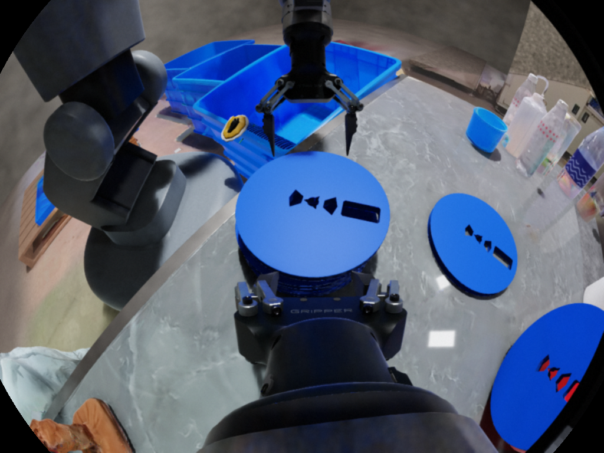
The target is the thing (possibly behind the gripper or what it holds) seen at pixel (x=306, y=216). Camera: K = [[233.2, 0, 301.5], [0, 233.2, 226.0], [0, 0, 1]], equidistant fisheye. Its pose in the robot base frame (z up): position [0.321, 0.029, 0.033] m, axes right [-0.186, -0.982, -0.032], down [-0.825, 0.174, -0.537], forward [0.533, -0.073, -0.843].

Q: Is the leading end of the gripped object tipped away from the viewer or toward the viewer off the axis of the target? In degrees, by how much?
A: away, 0.6°
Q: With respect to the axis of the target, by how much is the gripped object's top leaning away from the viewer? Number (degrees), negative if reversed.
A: -0.6
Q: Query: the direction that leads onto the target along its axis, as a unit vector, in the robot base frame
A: [0.00, 0.00, -1.00]
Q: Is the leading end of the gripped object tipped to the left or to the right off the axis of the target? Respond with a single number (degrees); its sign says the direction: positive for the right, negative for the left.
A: -0.4
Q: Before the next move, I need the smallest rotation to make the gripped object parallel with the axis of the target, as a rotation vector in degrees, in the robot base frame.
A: [0, 1, 0]
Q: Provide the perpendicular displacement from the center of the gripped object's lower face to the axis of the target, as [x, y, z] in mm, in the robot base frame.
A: [1.4, 7.9, 0.0]
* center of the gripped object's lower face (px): (312, 207)
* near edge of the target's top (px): (306, 286)
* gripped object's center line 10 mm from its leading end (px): (312, 202)
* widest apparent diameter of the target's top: 142 px
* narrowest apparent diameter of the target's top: 119 px
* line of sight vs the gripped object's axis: 36.5°
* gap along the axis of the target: 17.1 mm
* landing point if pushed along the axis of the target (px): (312, 216)
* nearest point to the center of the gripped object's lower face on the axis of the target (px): (305, 208)
